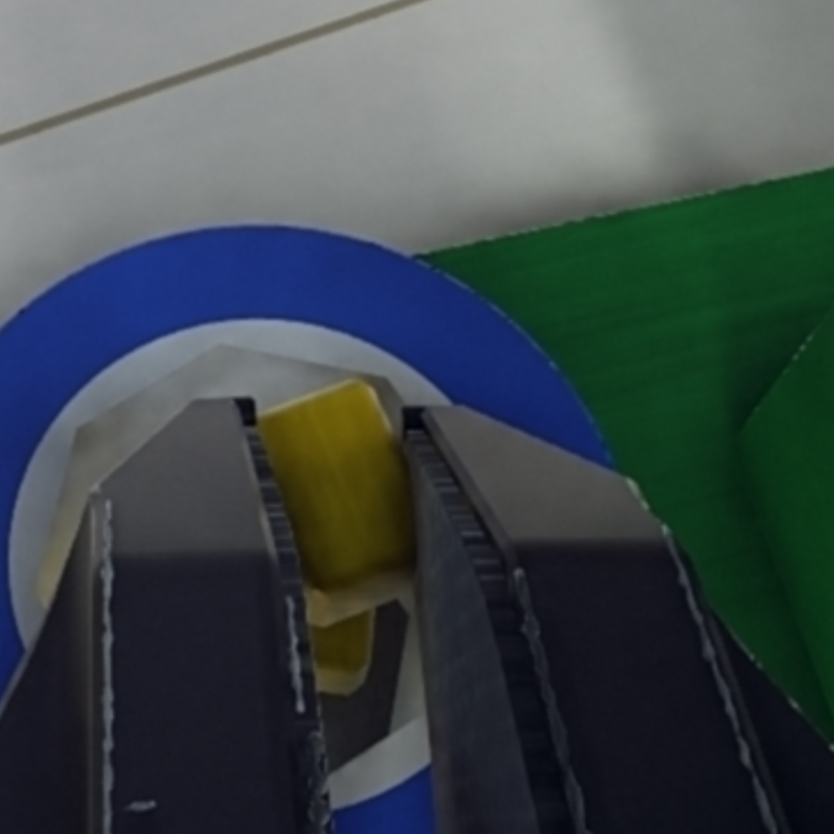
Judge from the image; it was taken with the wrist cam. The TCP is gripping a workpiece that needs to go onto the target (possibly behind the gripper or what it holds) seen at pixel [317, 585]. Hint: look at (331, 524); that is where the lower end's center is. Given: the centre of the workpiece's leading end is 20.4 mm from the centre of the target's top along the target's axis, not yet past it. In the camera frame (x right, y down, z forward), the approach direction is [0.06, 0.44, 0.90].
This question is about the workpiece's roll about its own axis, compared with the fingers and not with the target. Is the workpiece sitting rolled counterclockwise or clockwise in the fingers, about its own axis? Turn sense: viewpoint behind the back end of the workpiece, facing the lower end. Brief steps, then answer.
Across its lower end, its midline runs from (267, 549) to (394, 500)
Square in the fingers, that would run from (261, 526) to (401, 523)
So it's rolled about 20° counterclockwise
So: Counterclockwise
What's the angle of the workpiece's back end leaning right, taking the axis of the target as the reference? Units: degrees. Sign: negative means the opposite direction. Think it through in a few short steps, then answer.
Lower end at (331, 524)
10 mm back along its center line: (343, 467)
If it were straight, that would be at (343, 468)
The difference has a component of 0.2 px right
At about 19.11 px/mm, that's 0.2 / 19.11 = 0.0 mm
Its back end leans asin(0.0 / 10) = 0° that way
So: 0
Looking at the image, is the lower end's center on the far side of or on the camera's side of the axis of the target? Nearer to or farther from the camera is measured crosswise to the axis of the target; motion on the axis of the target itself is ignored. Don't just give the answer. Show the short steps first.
Lower end at (331, 524), target at (317, 585)
Gap along the axis ≈ 20.4 mm
Pushed straight on, it lands at (311, 615)
Its miss has a component of 31.1 px towards the camera
Scale that way ≈ 14.46 px/mm
Offset = 31.1 / 14.46 = 2.2 mm
So: Camera's side
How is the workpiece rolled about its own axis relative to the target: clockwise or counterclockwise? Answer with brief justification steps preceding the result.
Across its lower end, its midline runs from (267, 549) to (394, 500)
Matched to the target, that would run from (262, 515) to (401, 534)
So it's rolled about 29° counterclockwise
So: Counterclockwise
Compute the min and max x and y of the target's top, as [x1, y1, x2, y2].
[249, 499, 384, 674]
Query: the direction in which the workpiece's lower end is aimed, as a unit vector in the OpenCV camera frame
[0.05, 0.44, 0.89]
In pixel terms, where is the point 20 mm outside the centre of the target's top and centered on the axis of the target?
(337, 492)
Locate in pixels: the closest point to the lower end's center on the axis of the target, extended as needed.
(338, 490)
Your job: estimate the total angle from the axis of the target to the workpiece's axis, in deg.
0
